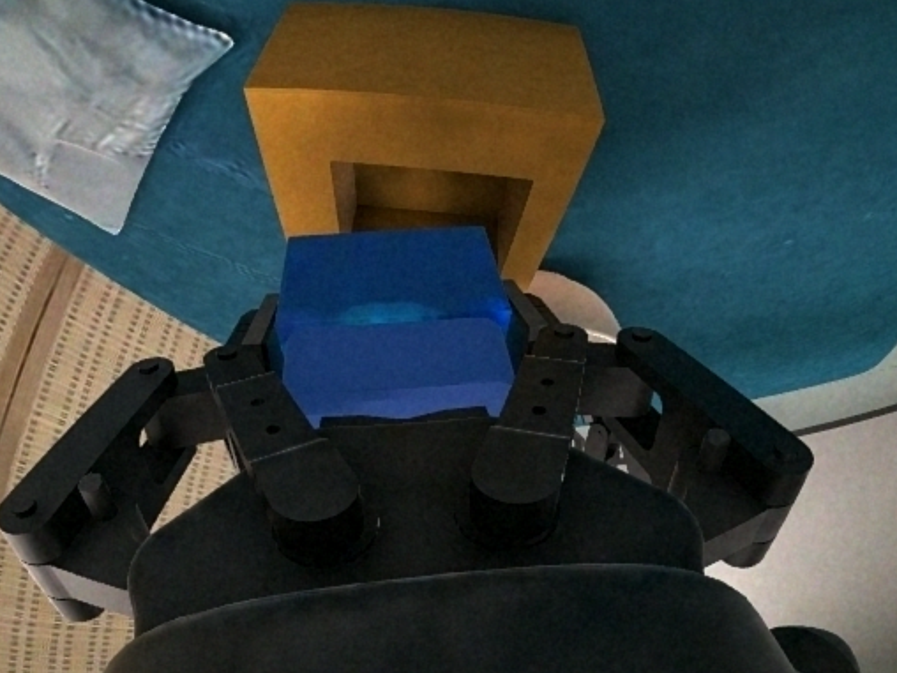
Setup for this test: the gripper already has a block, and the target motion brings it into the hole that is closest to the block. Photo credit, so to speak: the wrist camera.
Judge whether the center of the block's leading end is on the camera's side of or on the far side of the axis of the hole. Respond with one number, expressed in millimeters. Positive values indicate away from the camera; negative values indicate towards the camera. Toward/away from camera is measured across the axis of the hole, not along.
6.2
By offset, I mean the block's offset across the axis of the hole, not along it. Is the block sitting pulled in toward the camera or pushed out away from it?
Pushed out away from the camera, 6.2 mm.
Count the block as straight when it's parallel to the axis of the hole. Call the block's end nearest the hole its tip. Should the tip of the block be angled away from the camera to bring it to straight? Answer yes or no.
no
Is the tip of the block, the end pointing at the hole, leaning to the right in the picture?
No
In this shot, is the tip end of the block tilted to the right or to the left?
It's tilted to the left.
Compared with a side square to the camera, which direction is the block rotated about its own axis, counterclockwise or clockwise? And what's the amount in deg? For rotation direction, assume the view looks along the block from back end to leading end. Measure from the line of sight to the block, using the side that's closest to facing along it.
clockwise, 1°
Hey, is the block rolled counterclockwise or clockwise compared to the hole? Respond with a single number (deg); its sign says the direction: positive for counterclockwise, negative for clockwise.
2
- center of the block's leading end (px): (389, 302)
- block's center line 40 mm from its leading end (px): (396, 396)
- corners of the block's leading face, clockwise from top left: (287, 236), (485, 225), (469, 352), (313, 361)
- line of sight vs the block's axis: 45°
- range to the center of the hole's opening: 18.4 cm
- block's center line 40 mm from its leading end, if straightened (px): (375, 412)
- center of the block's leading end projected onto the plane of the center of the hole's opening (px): (397, 236)
